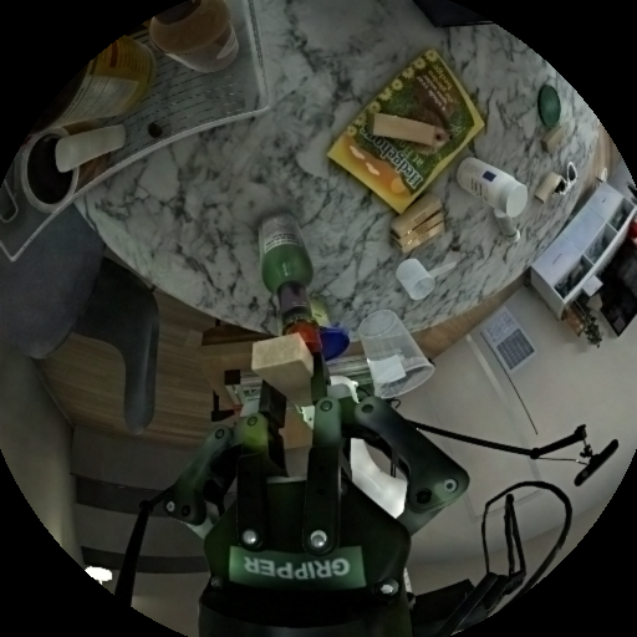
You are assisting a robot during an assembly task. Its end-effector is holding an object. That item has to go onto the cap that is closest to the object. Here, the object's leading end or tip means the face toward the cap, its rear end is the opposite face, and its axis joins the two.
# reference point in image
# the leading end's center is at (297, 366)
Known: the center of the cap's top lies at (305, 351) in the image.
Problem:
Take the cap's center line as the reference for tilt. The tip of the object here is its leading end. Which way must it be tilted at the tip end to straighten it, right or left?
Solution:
left

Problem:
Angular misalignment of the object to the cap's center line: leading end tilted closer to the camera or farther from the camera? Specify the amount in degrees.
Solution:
3 degrees closer

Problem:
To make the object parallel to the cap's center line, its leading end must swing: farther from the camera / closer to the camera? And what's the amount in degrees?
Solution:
3 degrees farther

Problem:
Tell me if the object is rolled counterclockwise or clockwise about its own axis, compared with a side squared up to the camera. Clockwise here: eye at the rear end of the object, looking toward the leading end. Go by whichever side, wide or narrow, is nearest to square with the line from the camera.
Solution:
Counterclockwise

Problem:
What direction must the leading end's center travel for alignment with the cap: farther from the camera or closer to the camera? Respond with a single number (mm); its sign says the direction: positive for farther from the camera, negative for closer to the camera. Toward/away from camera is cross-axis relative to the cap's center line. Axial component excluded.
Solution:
5

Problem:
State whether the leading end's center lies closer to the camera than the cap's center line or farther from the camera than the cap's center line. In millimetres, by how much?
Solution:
5 mm closer

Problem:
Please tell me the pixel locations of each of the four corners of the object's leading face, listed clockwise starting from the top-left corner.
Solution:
(252, 342), (298, 330), (329, 382), (297, 389)

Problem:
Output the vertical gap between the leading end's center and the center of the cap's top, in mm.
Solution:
13

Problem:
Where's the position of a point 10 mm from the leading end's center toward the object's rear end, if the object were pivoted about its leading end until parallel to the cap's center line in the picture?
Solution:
(300, 380)

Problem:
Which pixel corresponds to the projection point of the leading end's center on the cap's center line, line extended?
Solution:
(309, 367)

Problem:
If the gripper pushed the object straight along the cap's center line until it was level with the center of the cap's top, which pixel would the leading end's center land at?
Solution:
(294, 350)
